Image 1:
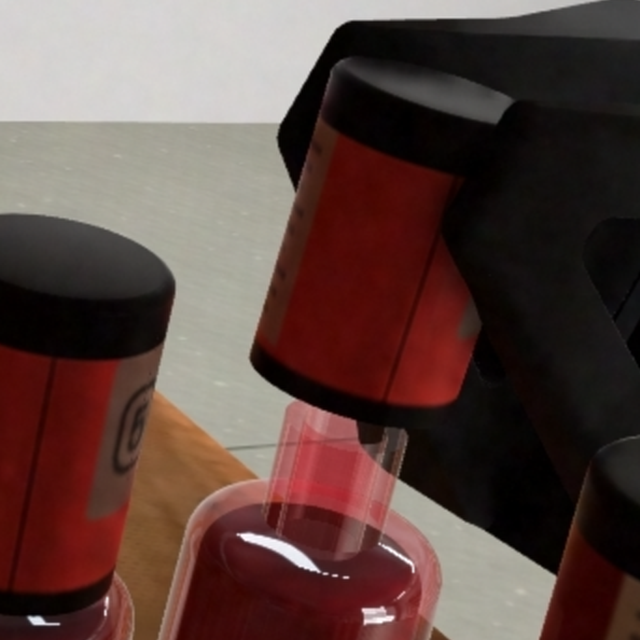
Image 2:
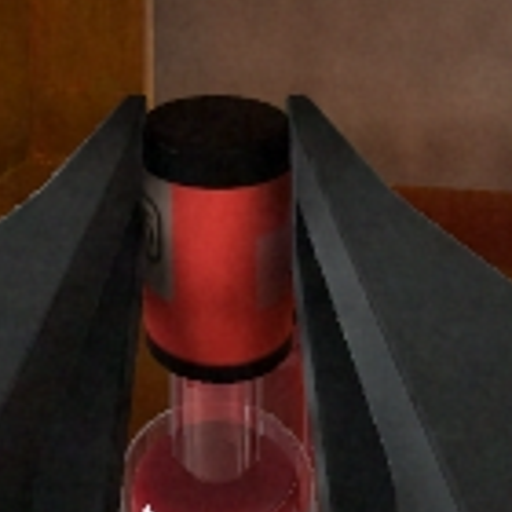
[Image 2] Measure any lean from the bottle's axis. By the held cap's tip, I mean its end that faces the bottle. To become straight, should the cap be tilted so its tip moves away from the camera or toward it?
It should be tilted so its tip moves toward the camera.
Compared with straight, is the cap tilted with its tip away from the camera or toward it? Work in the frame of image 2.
It's tilted with its tip away from the camera.
